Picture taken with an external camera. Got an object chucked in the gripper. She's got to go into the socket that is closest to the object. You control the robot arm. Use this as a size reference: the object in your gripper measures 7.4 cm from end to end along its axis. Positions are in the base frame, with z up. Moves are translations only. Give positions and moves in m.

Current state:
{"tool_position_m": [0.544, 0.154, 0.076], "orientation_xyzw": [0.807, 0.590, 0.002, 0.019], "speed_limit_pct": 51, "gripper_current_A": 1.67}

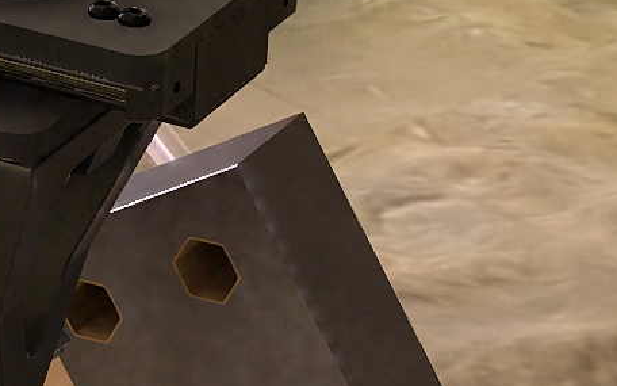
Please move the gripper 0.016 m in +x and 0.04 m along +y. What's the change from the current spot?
[0.016, 0.040, 0.000]
